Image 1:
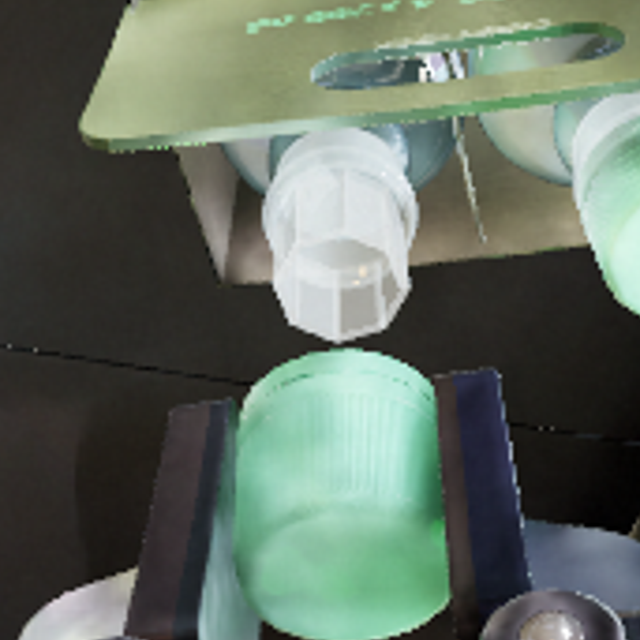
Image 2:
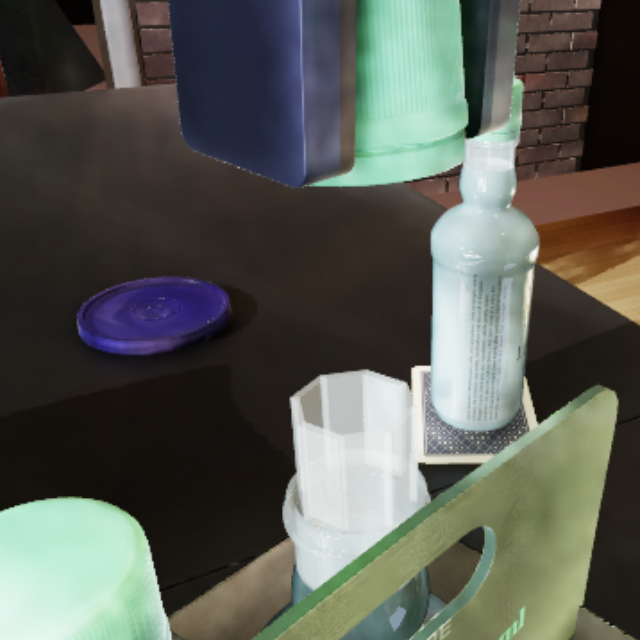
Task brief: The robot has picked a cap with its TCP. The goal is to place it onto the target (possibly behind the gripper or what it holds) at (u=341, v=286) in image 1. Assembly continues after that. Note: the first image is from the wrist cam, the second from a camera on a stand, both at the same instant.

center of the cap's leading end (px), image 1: (342, 426)
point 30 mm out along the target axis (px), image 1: (343, 410)
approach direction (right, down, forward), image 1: [-0.01, -0.56, 0.83]
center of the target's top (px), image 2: (353, 402)
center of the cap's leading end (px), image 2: (370, 162)
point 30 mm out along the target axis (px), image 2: (346, 223)
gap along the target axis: 40.0 mm
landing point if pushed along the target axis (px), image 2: (376, 417)
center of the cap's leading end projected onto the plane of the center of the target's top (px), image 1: (339, 254)
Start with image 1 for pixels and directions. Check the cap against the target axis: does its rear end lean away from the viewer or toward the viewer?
away
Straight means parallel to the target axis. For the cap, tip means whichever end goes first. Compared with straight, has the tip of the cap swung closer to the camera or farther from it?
closer
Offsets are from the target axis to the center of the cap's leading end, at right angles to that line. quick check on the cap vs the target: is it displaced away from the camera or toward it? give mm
toward the camera, 5.6 mm
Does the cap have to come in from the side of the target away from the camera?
No
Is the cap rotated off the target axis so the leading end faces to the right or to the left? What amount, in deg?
left, 1 degree
